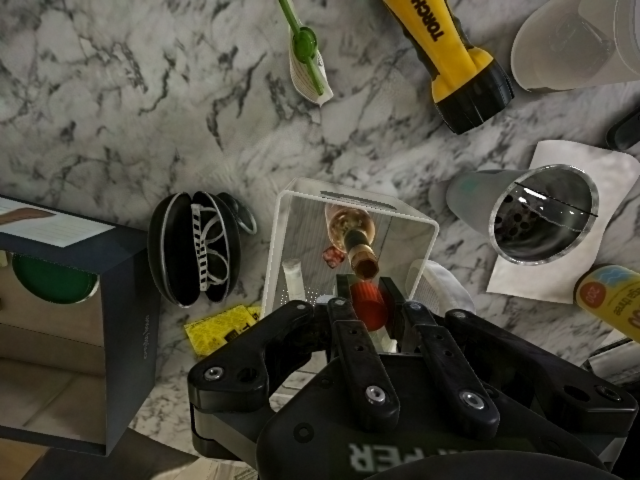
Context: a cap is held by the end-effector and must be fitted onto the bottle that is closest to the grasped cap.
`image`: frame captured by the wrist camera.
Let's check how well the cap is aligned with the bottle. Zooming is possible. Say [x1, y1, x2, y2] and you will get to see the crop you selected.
[290, 220, 400, 330]
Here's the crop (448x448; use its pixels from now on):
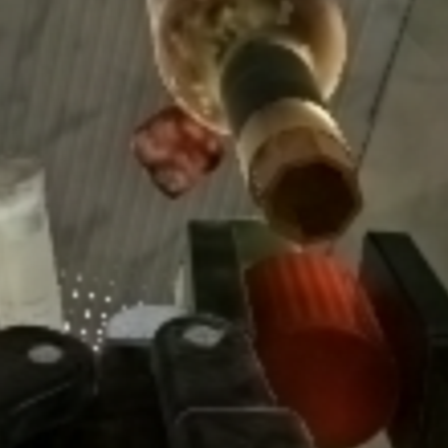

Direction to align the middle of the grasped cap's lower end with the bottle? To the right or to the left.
right

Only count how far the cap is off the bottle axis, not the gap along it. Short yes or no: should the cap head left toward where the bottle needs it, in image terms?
No

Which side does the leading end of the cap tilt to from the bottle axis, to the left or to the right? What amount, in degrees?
1° right

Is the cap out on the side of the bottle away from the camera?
Yes

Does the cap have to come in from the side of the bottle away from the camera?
Yes
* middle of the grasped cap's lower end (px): [295, 314]
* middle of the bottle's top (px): [312, 201]
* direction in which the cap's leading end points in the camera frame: [0.00, -0.37, 0.93]
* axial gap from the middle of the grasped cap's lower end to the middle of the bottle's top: 29.7 mm
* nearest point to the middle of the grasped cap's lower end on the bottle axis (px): [347, 291]
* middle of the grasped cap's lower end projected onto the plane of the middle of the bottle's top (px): [267, 221]
